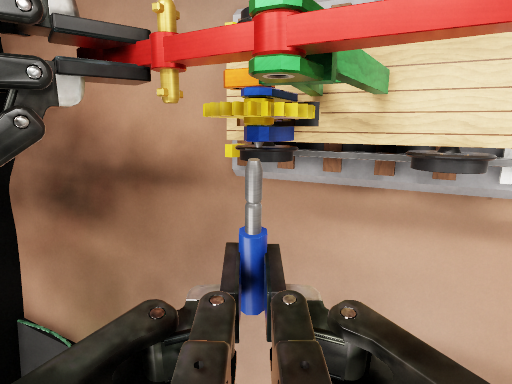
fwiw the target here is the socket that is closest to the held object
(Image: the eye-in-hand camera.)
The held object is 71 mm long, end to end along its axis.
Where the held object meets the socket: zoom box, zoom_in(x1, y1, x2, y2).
zoom_in(130, 40, 370, 280)
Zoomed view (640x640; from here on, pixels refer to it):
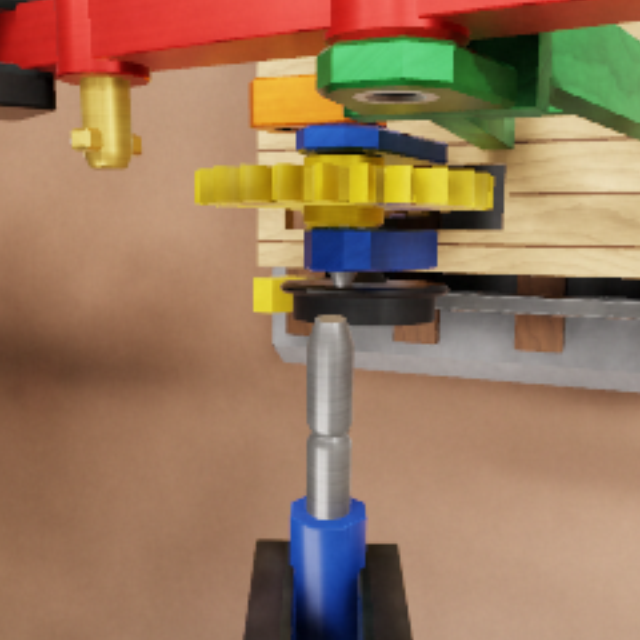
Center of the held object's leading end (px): (330, 318)
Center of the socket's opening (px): (395, 96)
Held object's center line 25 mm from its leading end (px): (328, 472)
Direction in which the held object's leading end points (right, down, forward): [0.02, -0.93, -0.37]
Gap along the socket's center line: 31 mm
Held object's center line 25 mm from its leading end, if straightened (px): (329, 483)
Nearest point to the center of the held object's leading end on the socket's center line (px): (390, 319)
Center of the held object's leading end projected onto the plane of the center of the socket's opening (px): (332, 95)
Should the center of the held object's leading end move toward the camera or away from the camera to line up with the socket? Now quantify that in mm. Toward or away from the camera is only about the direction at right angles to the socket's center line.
Hard to tell from this view: somewhere between 6 mm toward and 5 mm away. A closer look or another angle would help.
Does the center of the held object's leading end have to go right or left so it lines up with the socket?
Right
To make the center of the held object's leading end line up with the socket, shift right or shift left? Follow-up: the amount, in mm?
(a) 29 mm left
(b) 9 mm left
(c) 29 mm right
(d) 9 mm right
d
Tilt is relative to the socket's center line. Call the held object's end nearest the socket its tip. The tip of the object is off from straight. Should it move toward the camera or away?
away
